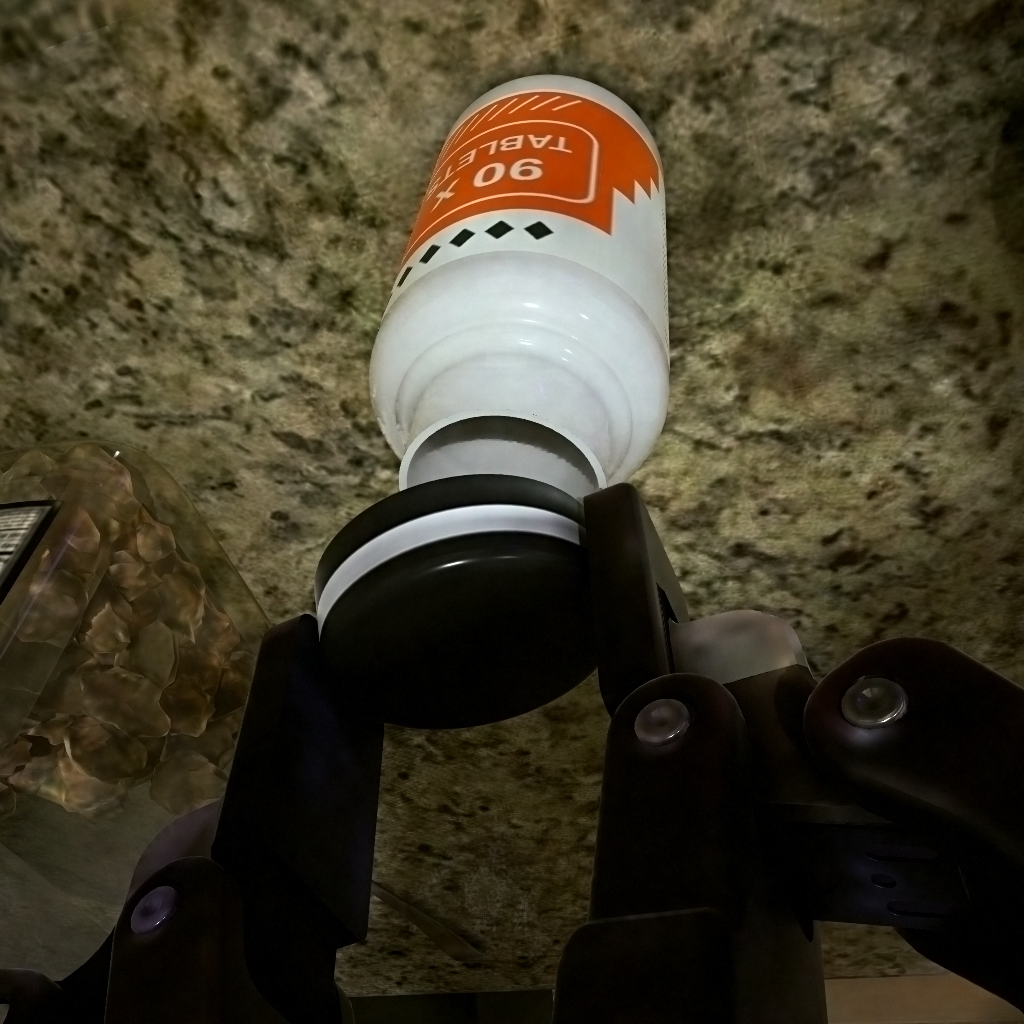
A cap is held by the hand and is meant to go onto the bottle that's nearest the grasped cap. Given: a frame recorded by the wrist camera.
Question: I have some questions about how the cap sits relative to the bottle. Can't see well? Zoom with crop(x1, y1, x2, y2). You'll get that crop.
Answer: crop(220, 350, 690, 820)
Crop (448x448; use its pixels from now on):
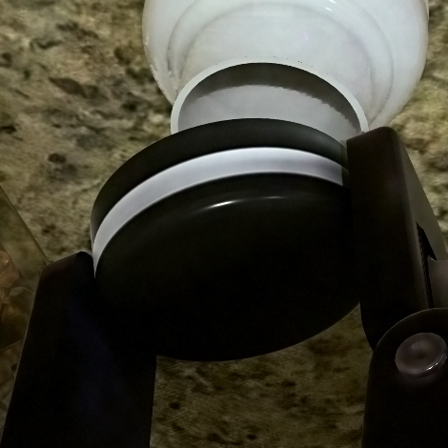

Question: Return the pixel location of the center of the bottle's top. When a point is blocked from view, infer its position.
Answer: [269, 135]

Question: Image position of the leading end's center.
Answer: [228, 211]

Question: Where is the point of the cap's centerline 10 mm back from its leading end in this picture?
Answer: [240, 266]

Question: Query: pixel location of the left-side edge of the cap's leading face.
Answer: [89, 221]

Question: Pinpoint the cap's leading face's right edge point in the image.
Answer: [359, 200]

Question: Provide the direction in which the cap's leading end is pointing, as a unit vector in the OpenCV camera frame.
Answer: [-0.20, -0.75, 0.64]

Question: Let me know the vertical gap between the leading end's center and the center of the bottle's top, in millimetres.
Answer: 16

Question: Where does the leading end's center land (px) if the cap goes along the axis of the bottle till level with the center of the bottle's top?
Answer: [242, 137]

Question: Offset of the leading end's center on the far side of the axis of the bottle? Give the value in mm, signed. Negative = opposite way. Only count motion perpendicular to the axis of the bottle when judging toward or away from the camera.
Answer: 1

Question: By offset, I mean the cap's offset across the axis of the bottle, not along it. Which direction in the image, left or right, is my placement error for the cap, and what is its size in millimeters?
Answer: Left, 4 mm

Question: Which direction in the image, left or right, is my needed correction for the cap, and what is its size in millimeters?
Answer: Right, 4 mm

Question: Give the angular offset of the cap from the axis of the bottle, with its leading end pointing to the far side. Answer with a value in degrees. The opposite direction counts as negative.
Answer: -3.9

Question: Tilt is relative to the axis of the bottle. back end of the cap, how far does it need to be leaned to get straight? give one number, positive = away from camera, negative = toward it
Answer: -3.9°

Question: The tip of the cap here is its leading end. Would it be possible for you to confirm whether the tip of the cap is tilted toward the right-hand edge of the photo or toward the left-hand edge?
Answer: It is tilted toward the left-hand edge.
